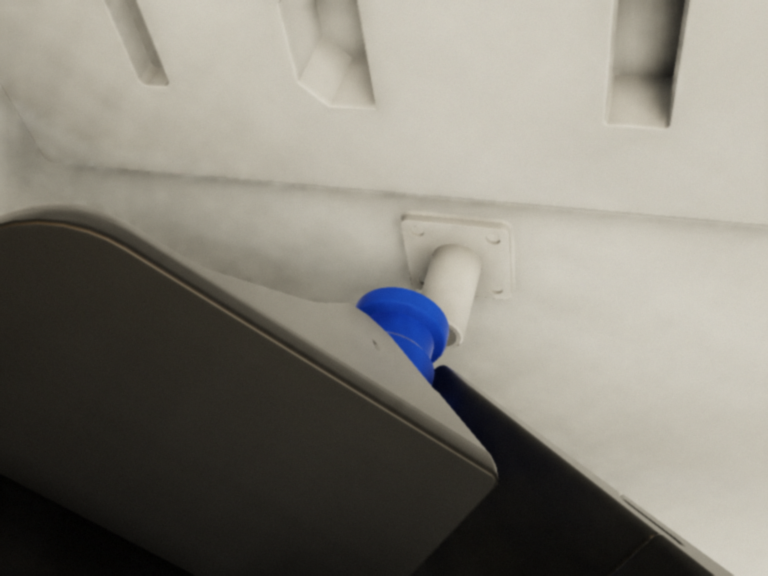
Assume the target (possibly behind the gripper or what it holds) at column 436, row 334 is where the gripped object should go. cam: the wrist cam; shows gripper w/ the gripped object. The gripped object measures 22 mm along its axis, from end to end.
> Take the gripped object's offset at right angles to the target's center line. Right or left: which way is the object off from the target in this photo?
It's off to the left.
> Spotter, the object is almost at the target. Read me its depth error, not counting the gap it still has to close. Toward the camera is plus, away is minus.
+3.8 mm
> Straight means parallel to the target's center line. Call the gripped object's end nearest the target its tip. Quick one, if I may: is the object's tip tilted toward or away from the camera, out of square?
Away
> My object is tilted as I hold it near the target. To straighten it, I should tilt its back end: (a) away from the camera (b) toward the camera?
a
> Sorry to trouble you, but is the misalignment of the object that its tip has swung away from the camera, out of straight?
Yes
